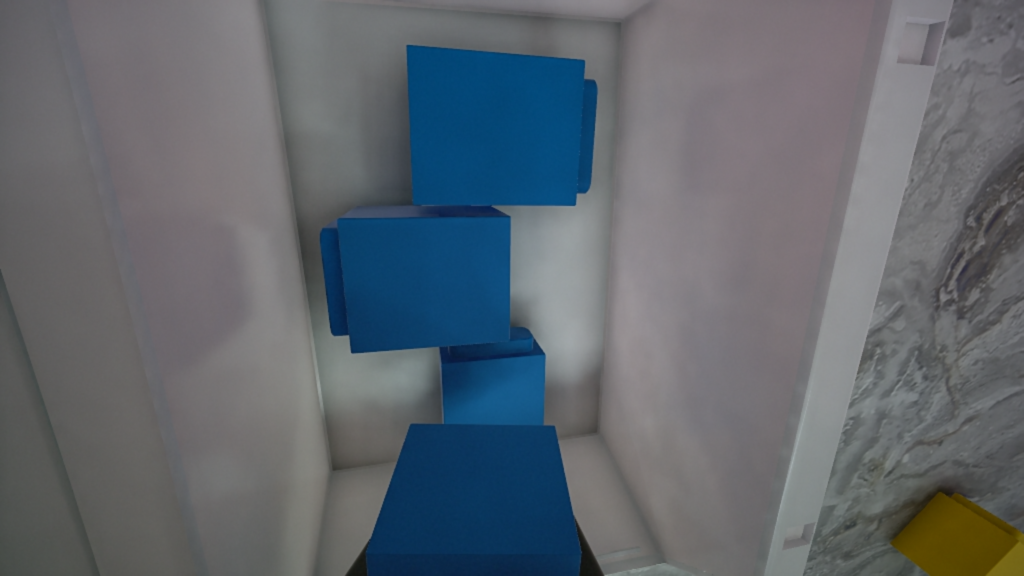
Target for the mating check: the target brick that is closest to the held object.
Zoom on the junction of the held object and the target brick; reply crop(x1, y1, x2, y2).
crop(220, 166, 630, 576)
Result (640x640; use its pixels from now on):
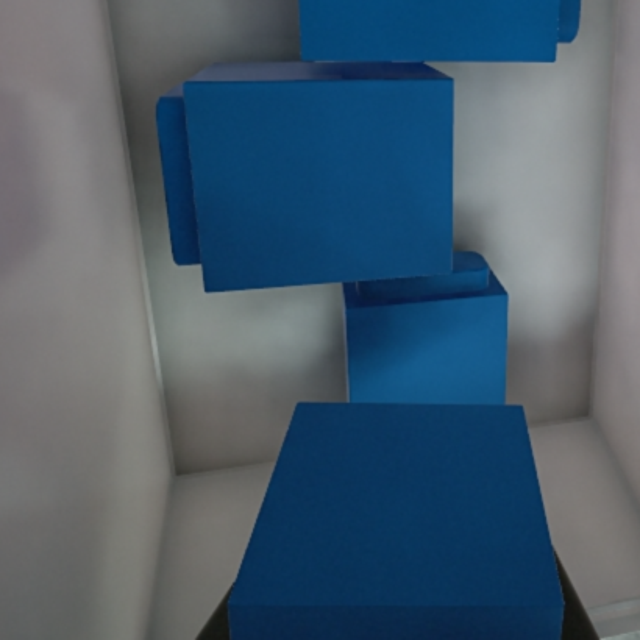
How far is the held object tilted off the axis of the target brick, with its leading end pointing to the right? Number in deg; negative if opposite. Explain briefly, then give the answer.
Leading end at [408, 513]
10 mm back along its center line: [405, 570]
If it were straight, that would be at [419, 568]
The difference has a component of 14.0 px to the left
At about 7.56 px/mm, that's 14.0 / 7.56 = 1.9 mm
Its back end leans asin(1.9 / 10) = 11° that way, so its leading end points to the right
=> 11
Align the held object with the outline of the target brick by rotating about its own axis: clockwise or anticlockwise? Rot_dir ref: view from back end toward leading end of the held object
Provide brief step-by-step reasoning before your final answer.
Across its leading end, its midline runs from [301, 513] to [515, 514]
Matched to the target brick, that would run from [301, 515] to [515, 512]
So it's rolled about 2° clockwise
=> Anticlockwise
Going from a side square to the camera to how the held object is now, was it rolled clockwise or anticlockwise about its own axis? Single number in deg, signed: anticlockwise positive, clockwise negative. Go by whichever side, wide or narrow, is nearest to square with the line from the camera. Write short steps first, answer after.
Across its leading end, its midline runs from [301, 513] to [515, 514]
Square to the camera, that would run from [301, 510] to [514, 517]
So it's rolled about 2° anticlockwise
=> 2
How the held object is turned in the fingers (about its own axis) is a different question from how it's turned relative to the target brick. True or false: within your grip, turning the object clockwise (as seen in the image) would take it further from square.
True
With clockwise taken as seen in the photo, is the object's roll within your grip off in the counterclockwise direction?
No
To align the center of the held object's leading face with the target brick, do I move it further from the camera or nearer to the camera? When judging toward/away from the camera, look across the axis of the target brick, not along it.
Further
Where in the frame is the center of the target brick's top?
[430, 389]
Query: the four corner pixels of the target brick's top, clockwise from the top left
[344, 307], [510, 292], [505, 460], [352, 482]
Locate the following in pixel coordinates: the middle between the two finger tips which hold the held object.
[406, 563]
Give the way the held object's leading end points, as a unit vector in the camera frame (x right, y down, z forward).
[-0.03, -0.29, 0.96]
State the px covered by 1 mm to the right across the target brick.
5.0
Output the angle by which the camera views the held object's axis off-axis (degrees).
43
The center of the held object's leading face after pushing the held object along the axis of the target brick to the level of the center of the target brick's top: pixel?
[384, 391]
